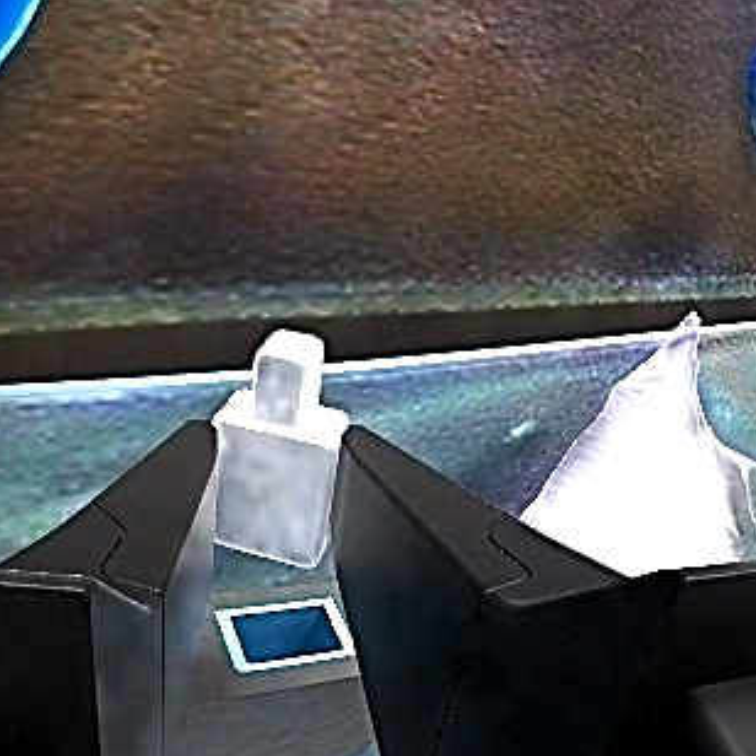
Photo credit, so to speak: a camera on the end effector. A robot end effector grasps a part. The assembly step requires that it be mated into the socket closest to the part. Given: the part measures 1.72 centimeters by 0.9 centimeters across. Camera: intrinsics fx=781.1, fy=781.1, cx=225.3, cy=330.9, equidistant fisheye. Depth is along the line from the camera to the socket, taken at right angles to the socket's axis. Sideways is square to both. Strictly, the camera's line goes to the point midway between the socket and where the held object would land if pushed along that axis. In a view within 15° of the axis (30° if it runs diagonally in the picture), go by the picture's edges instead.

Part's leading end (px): (269, 540)
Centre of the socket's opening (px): (287, 633)
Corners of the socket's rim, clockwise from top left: (228, 615), (323, 604), (344, 649), (247, 664)
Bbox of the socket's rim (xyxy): [228, 604, 344, 664]
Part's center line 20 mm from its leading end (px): (280, 424)
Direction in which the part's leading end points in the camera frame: [-0.05, 0.92, 0.39]
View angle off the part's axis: 52°
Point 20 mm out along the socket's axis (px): (327, 559)
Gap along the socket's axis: 0.0210 m
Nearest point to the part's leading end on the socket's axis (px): (330, 555)
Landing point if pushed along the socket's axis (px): (232, 620)
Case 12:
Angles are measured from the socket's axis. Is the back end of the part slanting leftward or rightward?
It slants leftward.
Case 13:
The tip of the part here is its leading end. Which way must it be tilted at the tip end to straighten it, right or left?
left
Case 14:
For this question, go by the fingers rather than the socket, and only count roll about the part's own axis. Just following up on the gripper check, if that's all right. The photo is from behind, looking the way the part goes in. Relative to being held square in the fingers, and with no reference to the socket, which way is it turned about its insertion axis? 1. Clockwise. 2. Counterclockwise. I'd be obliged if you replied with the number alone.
1
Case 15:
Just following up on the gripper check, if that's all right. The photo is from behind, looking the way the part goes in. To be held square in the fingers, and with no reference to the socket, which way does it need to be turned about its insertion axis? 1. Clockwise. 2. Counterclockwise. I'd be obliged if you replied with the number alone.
2
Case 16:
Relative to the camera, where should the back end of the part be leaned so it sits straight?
Toward the camera
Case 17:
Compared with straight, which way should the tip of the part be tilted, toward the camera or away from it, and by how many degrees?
Away from the camera, 4°
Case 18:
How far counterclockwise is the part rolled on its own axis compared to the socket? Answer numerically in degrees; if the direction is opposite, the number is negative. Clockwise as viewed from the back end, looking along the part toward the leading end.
-41
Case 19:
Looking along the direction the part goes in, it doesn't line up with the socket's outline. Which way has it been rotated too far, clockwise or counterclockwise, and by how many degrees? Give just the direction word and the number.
clockwise 41
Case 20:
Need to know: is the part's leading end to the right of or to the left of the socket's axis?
Left
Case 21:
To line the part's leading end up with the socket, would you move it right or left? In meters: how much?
Right, 0.0092 m
